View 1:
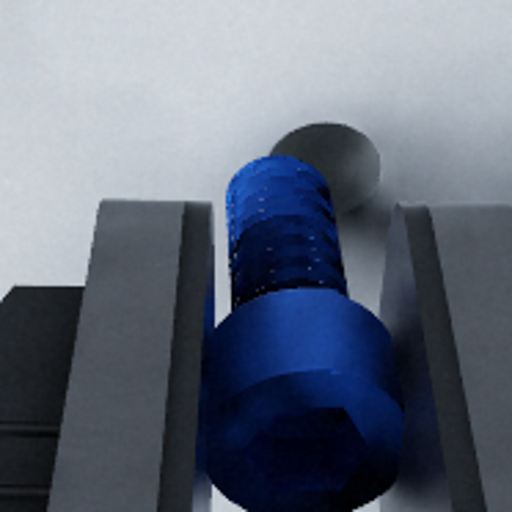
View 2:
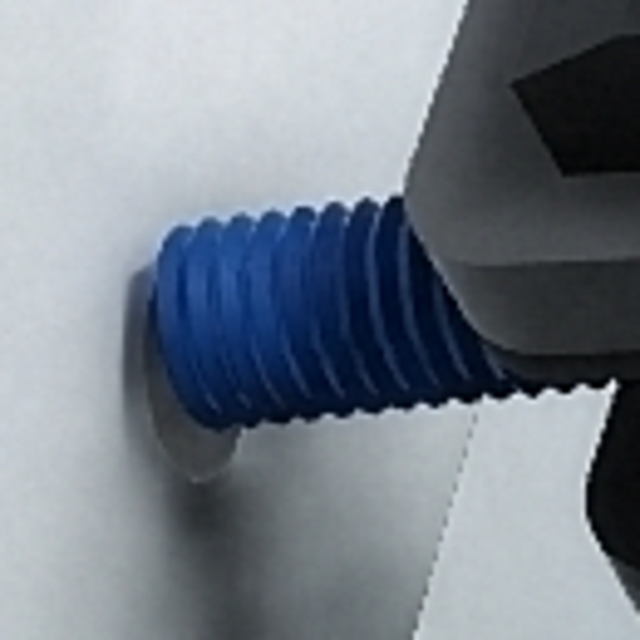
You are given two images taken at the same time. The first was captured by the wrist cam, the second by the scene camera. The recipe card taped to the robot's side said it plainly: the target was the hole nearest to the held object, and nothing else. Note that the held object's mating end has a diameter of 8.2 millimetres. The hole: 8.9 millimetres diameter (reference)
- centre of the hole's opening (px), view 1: x=323, y=172
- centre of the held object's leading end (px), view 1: x=278, y=197
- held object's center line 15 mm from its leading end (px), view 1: x=291, y=315
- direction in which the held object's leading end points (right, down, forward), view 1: [-0.06, -0.60, 0.80]
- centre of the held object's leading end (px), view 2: x=196, y=326
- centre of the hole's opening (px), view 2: x=199, y=363
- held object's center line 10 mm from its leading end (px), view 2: x=438, y=298
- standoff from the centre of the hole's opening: 1.7 mm
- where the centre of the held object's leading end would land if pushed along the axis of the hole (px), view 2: x=157, y=328
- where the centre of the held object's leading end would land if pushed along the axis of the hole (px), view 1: x=277, y=184
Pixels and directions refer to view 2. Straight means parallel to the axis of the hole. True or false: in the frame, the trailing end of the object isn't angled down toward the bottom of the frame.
True
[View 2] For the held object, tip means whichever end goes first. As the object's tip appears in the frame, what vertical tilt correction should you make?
Tip tilted up
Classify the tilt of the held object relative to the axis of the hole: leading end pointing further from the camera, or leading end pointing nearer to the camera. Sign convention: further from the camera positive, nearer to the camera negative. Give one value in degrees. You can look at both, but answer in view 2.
-3.8
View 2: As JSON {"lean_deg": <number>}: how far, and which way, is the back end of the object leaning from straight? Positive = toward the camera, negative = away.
{"lean_deg": -3.8}
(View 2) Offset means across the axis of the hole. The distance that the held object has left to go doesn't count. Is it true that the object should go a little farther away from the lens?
Yes
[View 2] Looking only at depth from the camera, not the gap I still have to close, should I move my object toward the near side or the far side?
Toward the far side.
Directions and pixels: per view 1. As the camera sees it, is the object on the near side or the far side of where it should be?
the far side
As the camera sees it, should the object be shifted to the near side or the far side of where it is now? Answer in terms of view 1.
the near side
